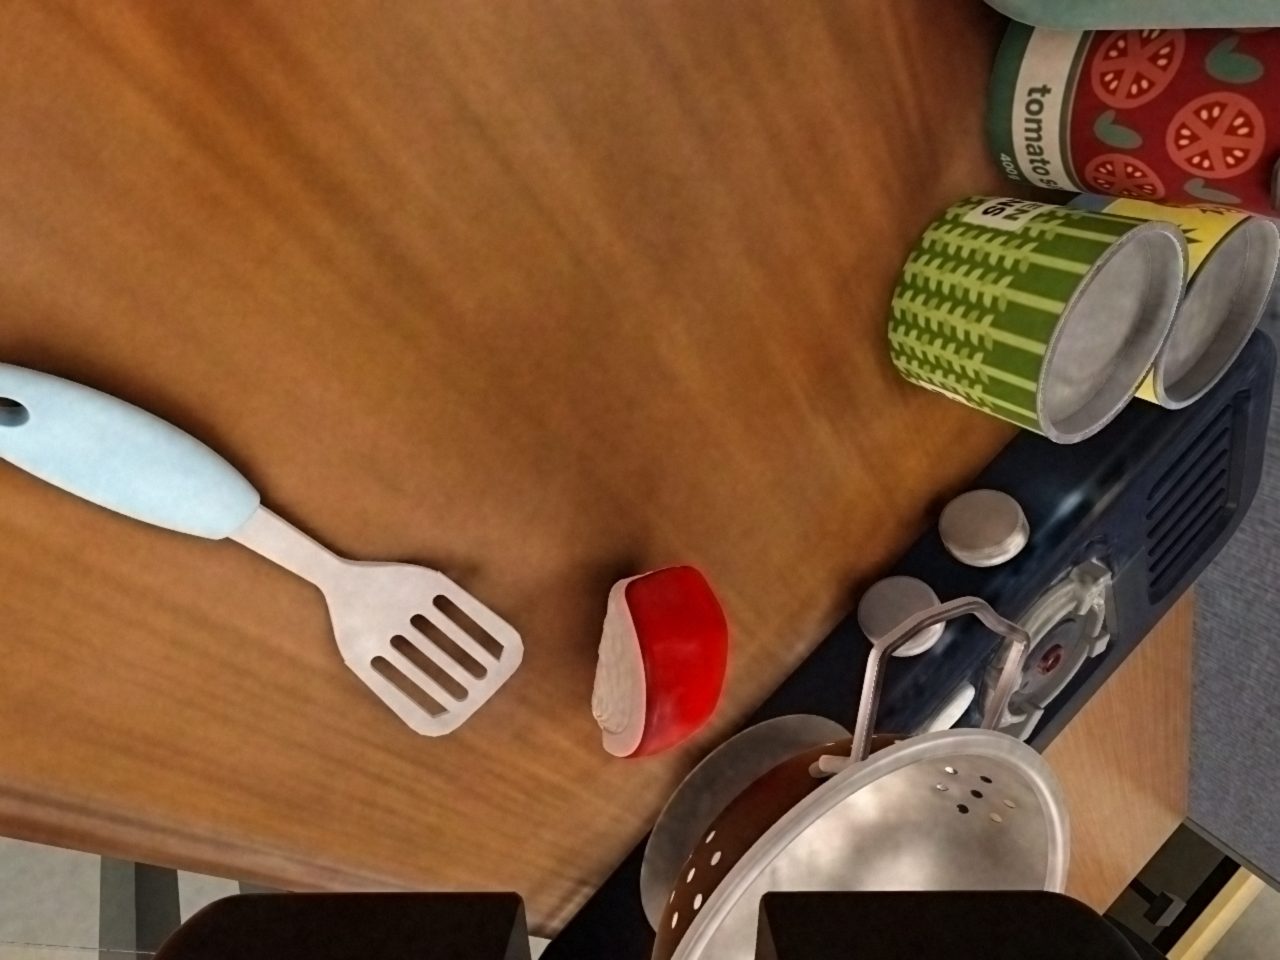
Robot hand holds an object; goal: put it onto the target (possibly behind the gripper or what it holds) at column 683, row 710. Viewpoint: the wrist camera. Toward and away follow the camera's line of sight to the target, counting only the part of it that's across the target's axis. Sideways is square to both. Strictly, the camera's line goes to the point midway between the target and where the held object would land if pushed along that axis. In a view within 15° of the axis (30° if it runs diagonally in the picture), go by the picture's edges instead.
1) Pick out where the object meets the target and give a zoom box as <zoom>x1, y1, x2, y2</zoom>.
<zoom>500, 530, 930, 960</zoom>
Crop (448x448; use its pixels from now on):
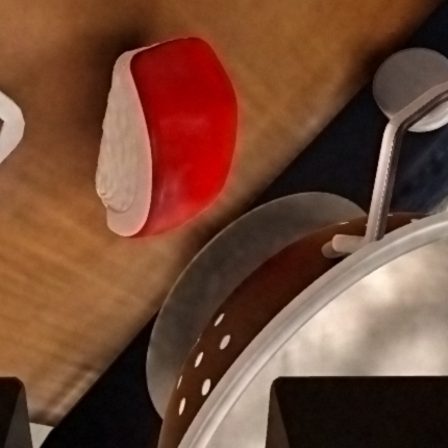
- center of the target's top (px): [191, 187]
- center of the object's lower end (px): [271, 317]
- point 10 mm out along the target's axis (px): [214, 214]
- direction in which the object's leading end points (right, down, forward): [-0.43, -0.26, 0.86]
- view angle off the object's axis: 53 degrees
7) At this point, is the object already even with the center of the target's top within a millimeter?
no
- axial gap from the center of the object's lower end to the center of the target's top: 38.8 mm
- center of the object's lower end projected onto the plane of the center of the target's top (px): [172, 196]
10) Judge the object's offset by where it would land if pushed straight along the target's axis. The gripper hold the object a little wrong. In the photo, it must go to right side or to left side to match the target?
Right side
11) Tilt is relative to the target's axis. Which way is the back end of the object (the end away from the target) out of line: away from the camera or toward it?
Toward it
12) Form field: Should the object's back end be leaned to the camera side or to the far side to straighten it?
The back end should be leaned 13° to the far side.
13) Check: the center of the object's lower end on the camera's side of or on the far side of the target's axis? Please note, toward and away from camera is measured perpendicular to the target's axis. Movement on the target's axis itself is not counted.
camera's side
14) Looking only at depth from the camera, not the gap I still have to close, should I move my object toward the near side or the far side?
Toward the far side.
